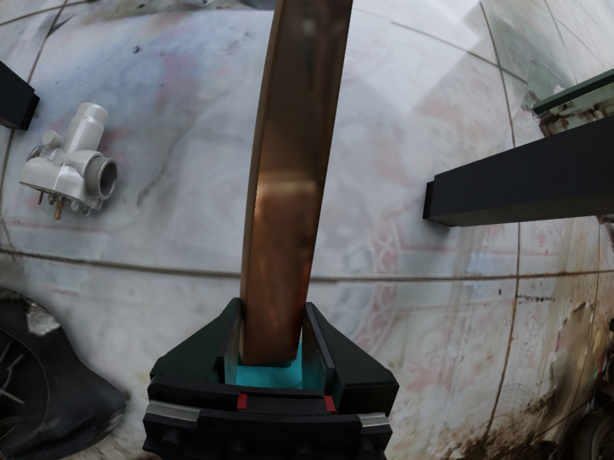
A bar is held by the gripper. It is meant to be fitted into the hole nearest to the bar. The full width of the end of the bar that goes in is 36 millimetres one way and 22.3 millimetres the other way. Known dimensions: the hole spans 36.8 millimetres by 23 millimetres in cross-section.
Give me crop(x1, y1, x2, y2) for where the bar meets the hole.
crop(170, 120, 480, 430)
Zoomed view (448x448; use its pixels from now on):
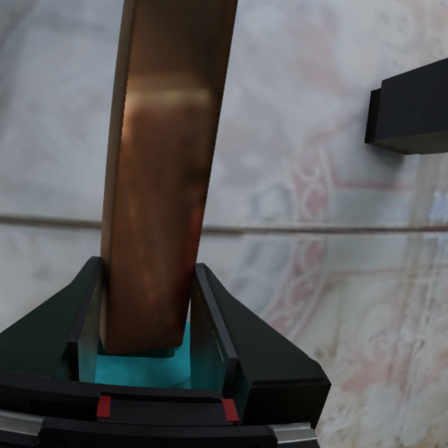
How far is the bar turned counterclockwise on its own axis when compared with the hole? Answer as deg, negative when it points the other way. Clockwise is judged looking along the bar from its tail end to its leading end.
+12
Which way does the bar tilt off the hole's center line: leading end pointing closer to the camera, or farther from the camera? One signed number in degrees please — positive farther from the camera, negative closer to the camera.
+1
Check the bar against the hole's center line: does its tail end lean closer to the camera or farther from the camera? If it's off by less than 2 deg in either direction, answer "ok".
ok
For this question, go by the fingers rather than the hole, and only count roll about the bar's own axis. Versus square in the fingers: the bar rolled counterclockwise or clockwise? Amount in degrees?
counterclockwise, 15 deg
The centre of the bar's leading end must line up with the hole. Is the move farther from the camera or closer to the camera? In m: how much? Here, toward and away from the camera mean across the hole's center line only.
closer, 0.0006 m
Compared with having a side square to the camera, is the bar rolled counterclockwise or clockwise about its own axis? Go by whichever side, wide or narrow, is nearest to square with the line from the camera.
counterclockwise
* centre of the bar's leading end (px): (139, 334)
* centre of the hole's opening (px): (133, 340)
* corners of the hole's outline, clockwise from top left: (94, 322), (170, 326), (175, 358), (91, 354)
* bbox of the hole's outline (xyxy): [91, 322, 175, 358]
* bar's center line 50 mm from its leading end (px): (149, 240)
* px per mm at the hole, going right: 2.2
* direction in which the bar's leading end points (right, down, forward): [-0.14, 0.95, 0.29]
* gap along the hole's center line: 0.0032 m
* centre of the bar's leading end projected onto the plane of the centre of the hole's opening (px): (139, 340)
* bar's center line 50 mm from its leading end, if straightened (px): (149, 239)
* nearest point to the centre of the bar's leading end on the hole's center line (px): (133, 335)
